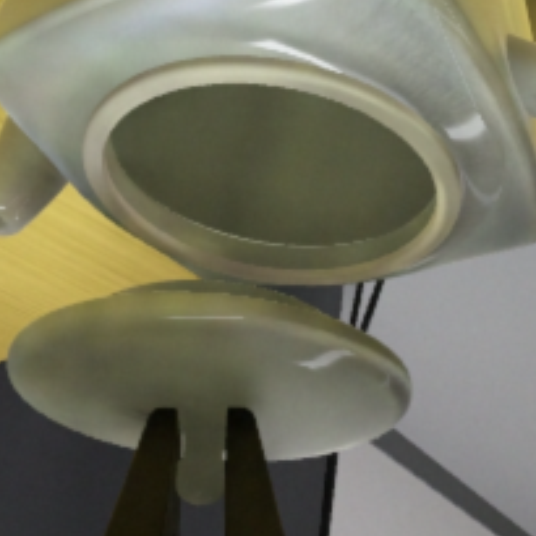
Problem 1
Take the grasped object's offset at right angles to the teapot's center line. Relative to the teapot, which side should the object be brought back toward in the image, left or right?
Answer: Right
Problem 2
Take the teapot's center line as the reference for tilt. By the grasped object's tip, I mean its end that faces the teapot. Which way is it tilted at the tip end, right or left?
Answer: left
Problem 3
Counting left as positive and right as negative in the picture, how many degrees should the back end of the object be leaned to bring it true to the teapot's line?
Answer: 5°
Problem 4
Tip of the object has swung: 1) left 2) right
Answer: 1
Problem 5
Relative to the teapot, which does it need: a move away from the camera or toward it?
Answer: toward
